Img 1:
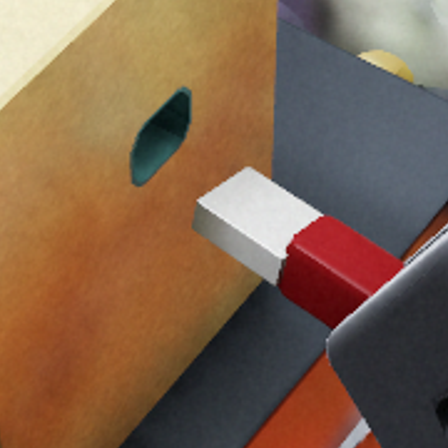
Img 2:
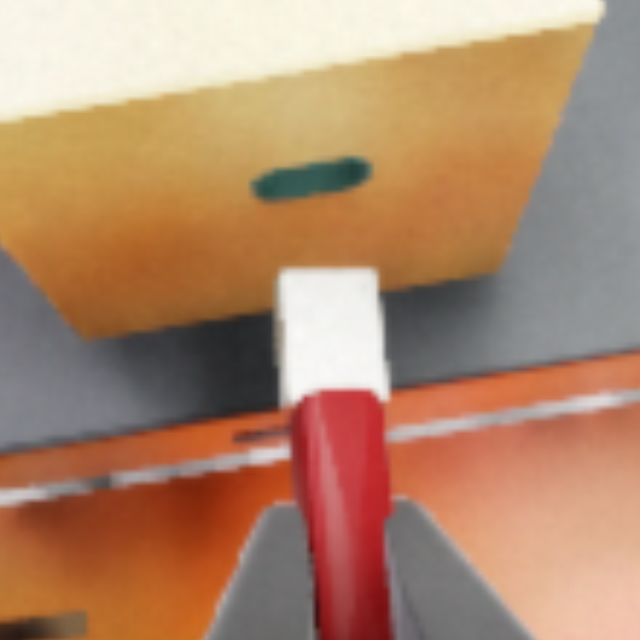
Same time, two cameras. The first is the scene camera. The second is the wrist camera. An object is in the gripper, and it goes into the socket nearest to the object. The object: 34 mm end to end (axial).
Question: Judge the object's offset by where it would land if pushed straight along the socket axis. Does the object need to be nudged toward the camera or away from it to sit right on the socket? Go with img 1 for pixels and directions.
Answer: Toward it
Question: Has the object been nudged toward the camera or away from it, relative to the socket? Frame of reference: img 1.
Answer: Away from it
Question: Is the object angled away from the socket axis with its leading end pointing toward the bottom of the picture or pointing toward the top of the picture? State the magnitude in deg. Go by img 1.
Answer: Up, 5°
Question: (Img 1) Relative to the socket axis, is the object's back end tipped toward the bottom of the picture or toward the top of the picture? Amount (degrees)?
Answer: Down, 5°
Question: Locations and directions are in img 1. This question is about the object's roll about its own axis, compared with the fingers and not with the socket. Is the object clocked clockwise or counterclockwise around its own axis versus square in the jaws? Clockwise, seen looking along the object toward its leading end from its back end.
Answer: Clockwise
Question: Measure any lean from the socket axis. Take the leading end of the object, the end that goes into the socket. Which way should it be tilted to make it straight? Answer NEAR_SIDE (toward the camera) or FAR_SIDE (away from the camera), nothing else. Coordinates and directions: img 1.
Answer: NEAR_SIDE
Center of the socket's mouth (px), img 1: [161, 136]
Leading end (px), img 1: [219, 196]
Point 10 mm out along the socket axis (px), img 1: [248, 183]
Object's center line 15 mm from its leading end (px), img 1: [343, 279]
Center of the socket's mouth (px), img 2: [311, 180]
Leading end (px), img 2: [324, 275]
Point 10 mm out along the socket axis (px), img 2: [333, 300]
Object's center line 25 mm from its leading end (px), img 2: [350, 603]
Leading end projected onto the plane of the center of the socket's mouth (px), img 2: [309, 195]
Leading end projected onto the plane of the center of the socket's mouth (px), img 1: [160, 164]
